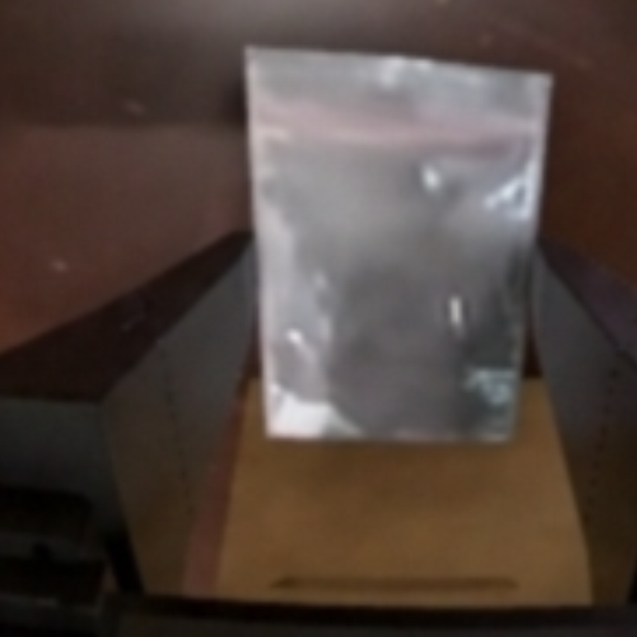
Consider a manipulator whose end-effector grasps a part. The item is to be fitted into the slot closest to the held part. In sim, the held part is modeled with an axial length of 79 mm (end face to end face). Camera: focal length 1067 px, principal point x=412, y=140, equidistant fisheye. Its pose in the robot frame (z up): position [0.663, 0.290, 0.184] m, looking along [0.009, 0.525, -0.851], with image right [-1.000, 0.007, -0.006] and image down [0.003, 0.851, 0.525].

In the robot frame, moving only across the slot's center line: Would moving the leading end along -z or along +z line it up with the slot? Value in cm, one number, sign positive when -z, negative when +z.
-1.63
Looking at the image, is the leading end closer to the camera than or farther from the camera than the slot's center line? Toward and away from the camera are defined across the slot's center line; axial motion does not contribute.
farther
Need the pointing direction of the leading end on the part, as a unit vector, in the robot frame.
[0.01, 0.99, 0.14]
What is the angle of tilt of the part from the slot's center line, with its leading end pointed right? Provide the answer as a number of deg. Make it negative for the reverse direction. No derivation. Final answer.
-1
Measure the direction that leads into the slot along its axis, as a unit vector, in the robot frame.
[0.00, 1.00, 0.00]
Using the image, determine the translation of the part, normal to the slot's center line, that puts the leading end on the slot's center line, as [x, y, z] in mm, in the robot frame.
[-0.7, 0.0, 16.3]
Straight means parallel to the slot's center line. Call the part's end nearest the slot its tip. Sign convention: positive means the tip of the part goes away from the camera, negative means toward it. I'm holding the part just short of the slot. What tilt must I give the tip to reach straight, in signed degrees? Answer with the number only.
8
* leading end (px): x=389, y=440
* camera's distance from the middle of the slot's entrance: 21.8 cm
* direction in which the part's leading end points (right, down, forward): [-0.01, 0.92, 0.40]
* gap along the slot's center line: 2.60 cm
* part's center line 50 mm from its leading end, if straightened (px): x=383, y=233
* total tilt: 8°
